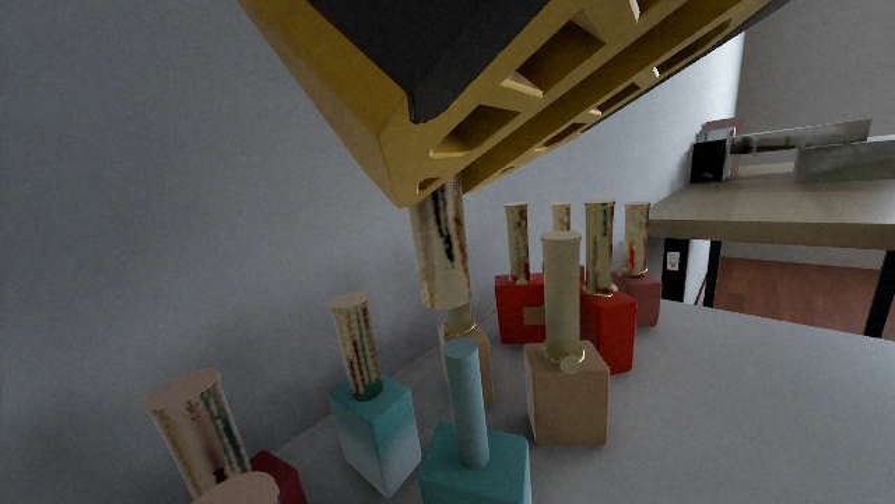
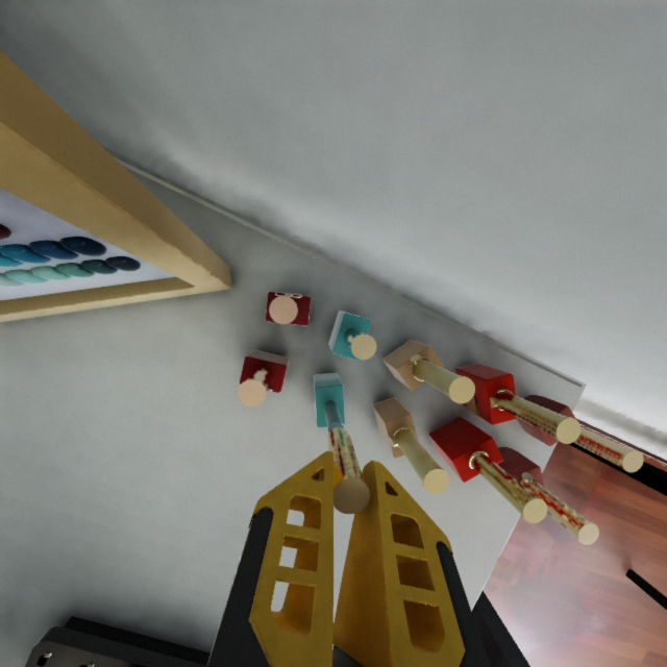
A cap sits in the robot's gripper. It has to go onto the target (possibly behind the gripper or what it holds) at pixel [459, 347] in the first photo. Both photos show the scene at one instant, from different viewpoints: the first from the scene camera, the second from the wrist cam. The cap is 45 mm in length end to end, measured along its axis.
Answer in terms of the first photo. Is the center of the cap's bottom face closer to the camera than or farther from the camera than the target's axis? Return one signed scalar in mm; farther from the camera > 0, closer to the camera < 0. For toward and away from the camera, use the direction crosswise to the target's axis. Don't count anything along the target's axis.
+0.4
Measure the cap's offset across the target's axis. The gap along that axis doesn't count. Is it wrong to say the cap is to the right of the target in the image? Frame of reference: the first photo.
Yes
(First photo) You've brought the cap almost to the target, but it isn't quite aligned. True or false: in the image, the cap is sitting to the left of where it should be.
True
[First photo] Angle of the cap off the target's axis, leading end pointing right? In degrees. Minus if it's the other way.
-1
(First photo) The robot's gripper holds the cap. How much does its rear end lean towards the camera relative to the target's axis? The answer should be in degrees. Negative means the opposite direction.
+1
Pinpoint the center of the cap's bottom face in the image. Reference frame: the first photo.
[446, 298]
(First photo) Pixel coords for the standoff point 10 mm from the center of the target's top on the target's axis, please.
[455, 313]
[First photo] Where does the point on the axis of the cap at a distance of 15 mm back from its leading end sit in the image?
[439, 241]
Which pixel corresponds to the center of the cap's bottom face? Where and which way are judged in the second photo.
[338, 438]
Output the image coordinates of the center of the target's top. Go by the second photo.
[335, 429]
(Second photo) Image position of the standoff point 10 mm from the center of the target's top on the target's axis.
[337, 437]
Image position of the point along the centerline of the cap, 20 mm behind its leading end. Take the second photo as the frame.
[342, 459]
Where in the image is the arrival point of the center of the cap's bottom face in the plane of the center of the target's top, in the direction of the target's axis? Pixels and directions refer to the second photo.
[335, 426]
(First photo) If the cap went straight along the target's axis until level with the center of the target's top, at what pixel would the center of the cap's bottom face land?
[453, 347]
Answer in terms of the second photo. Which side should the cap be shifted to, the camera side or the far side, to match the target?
The far side, 1.8 mm.
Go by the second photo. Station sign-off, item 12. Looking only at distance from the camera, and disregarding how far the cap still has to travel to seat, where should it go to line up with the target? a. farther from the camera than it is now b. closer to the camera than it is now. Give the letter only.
a
